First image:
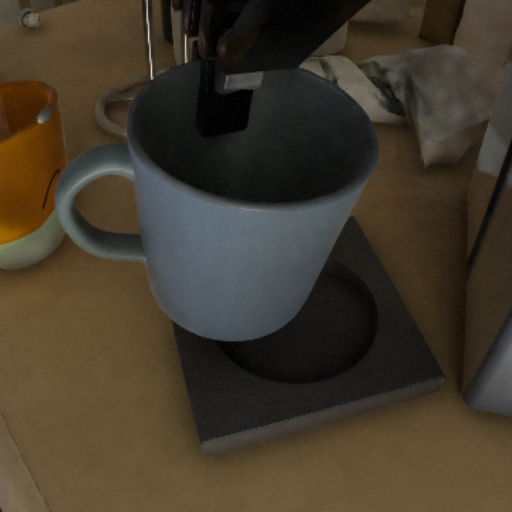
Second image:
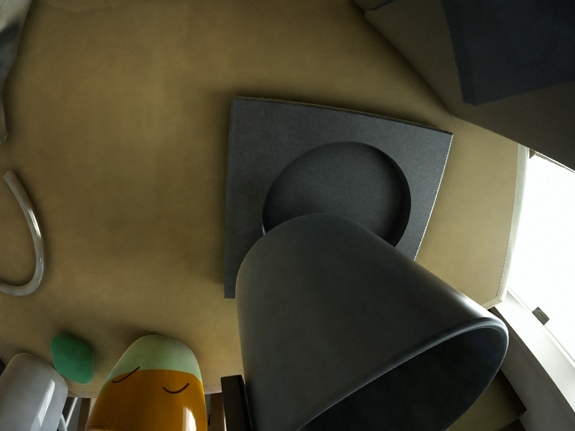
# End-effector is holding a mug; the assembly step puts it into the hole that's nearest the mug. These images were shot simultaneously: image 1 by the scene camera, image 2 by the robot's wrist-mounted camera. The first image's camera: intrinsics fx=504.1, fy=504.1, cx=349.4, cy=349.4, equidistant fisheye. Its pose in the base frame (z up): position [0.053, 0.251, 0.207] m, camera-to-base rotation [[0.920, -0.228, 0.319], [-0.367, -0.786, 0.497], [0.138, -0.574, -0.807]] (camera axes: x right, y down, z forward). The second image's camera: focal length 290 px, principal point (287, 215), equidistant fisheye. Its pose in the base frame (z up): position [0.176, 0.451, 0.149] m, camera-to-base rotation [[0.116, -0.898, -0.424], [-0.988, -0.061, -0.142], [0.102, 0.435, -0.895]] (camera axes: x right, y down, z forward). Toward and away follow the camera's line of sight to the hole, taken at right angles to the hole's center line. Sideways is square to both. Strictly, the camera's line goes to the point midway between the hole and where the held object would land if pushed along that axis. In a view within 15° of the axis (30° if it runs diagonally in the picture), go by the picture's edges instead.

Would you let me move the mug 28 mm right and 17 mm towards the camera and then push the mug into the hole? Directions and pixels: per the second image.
Not yet. Tilt the mug's back end 10° left, pivoting on its leading end. Then make that move, and push it straight in.
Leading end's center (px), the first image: (229, 270)
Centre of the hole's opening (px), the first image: (294, 309)
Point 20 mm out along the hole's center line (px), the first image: (296, 282)
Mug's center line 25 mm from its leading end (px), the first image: (235, 235)
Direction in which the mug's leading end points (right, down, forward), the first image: [-0.28, 0.47, 0.84]
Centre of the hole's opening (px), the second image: (341, 218)
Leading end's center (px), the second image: (311, 283)
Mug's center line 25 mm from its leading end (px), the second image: (329, 312)
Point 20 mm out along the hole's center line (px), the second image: (351, 237)
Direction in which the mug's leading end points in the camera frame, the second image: [-0.26, -0.35, 0.90]
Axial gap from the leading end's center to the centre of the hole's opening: 20 mm
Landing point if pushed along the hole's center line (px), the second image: (305, 260)
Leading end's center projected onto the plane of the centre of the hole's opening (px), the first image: (231, 298)
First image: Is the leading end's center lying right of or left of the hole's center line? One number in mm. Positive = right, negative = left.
-31
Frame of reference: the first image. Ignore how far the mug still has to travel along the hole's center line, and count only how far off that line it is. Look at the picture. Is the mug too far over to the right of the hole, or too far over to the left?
left
